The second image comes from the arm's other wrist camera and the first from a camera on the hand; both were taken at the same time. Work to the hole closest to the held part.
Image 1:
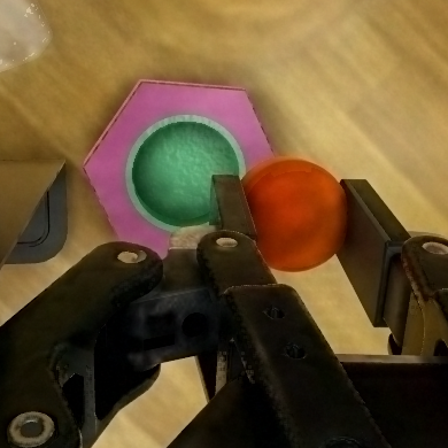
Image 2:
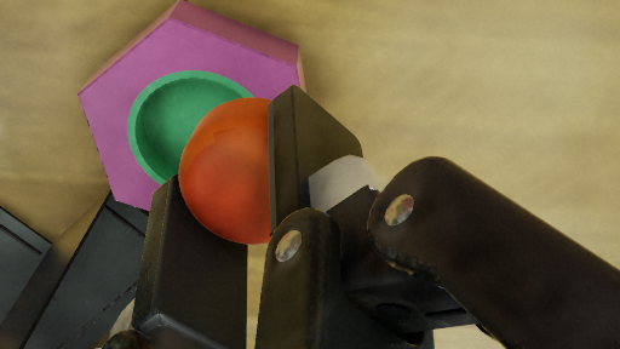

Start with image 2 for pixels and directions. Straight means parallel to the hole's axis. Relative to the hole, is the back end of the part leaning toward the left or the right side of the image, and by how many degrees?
Toward the left side, 4 degrees

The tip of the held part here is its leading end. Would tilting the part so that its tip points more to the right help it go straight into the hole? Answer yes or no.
no

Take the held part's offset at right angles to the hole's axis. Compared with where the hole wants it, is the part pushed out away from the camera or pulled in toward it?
Pulled in

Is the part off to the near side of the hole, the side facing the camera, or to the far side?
near

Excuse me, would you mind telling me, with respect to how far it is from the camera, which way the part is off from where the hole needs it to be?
Too near the camera

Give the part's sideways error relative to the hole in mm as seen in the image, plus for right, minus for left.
+15 mm
